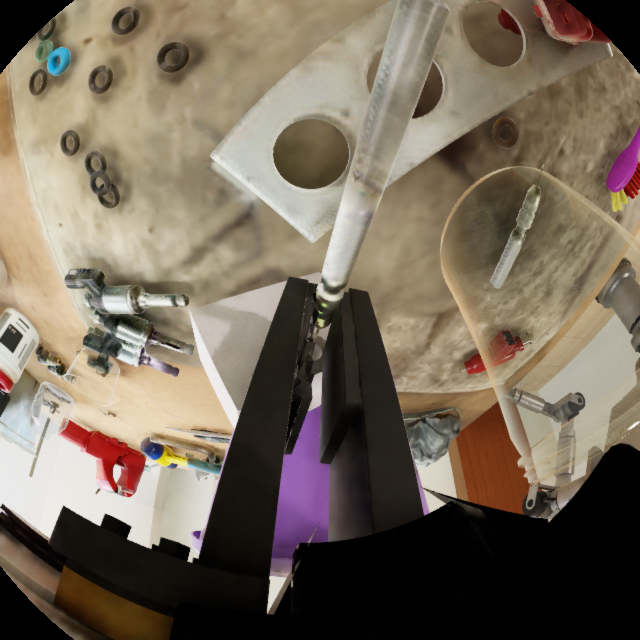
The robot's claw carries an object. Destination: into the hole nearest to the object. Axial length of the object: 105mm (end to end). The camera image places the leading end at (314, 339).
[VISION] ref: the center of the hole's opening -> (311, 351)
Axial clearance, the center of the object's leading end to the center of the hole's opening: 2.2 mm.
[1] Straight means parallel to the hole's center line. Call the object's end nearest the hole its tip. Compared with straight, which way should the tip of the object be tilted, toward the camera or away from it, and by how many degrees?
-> Toward the camera, 14°
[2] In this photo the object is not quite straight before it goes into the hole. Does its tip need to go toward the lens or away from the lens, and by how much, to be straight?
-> Toward the lens, 14°
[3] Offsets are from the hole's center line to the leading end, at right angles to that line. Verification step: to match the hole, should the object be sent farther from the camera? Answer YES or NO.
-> NO
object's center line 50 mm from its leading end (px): (345, 247)
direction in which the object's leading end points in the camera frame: [-0.16, 0.49, 0.85]
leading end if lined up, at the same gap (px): (312, 348)
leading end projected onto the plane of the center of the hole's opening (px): (313, 342)
